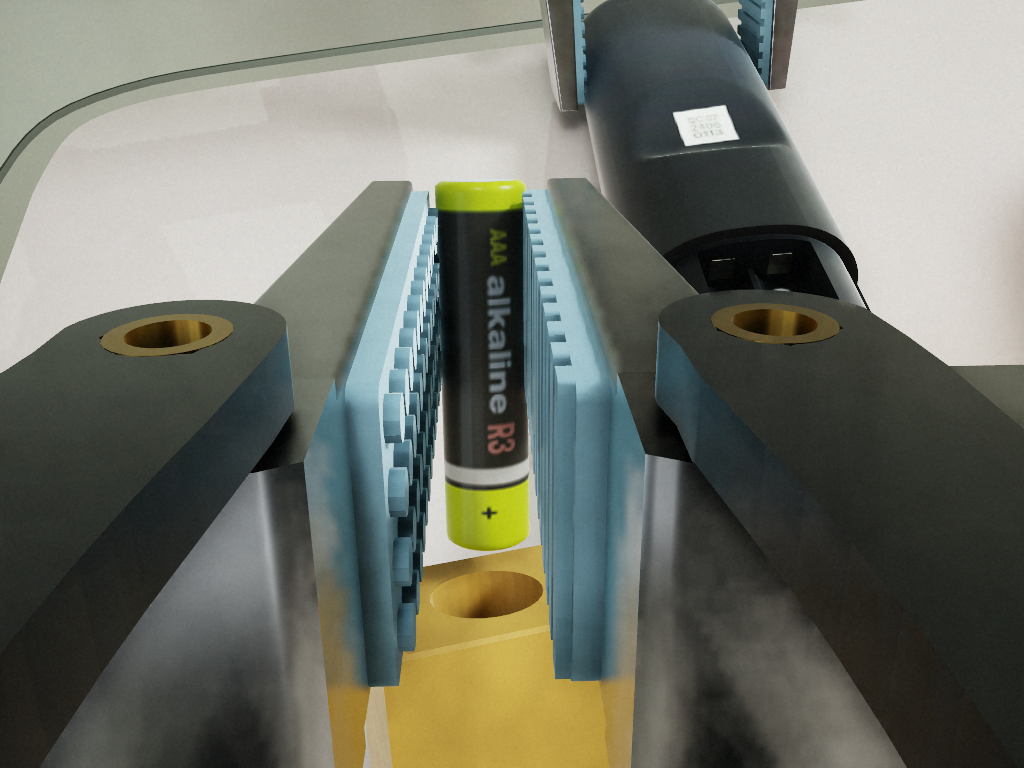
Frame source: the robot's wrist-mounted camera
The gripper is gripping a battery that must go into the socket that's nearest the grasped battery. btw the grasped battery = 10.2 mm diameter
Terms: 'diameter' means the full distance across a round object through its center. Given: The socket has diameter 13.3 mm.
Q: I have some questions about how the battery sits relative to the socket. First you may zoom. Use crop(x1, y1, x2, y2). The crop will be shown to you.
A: crop(190, 190, 680, 680)
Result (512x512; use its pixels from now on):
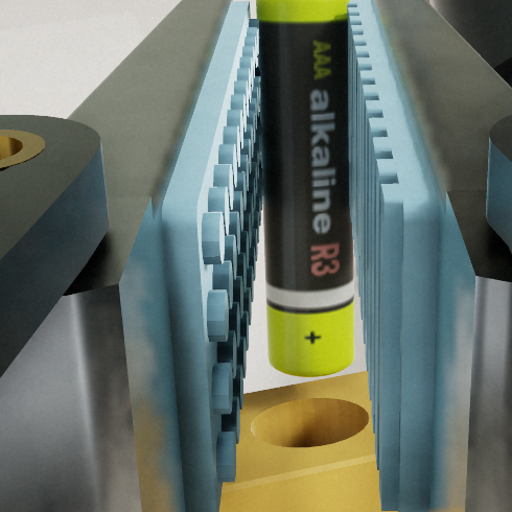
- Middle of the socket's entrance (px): (309, 421)
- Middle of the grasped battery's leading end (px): (311, 370)
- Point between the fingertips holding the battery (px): (304, 101)
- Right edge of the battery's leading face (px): (353, 368)
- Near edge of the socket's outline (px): (311, 447)
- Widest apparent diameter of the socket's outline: 119 px
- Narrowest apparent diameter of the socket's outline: 48 px
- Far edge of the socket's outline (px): (308, 398)
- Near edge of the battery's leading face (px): (313, 387)
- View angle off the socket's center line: 66°
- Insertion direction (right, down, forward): [0.07, 0.98, 0.20]
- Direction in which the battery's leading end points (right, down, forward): [0.01, 0.97, 0.24]
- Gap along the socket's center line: 3.1 mm
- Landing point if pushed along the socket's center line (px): (313, 394)
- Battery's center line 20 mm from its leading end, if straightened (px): (297, 205)
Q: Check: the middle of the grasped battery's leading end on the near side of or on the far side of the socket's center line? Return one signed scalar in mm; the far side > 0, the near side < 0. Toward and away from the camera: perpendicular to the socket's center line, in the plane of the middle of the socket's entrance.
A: +7.6
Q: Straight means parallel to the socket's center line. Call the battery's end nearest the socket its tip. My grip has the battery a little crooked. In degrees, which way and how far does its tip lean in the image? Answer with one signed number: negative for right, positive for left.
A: 3°
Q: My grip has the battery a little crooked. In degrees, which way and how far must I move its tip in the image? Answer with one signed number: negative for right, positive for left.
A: -3°
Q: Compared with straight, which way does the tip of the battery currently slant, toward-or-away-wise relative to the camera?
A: Away from the camera
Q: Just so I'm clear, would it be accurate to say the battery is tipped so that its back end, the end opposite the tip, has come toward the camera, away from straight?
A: Yes
